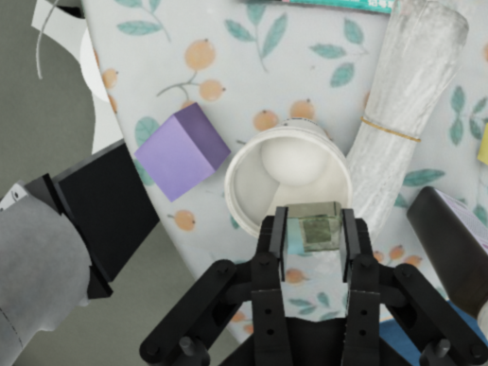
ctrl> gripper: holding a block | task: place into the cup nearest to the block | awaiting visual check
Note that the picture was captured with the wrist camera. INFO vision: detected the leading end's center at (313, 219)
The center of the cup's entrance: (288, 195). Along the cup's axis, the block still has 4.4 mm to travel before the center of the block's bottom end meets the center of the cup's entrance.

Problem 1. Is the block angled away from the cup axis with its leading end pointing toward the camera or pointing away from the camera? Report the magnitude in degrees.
Toward, 9.7°
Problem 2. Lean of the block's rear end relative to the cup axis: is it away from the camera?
Yes
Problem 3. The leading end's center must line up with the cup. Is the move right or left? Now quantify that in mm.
Left, 15.9 mm
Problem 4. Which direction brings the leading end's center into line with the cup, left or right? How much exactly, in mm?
Left, 15.9 mm
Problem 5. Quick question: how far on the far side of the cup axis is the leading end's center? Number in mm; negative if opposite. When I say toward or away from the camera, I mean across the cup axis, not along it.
12.0
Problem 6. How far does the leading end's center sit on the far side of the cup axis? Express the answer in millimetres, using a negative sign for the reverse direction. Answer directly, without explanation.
12.0
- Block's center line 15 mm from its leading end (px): (313, 236)
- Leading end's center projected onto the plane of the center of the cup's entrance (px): (313, 216)
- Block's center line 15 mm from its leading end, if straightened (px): (313, 233)
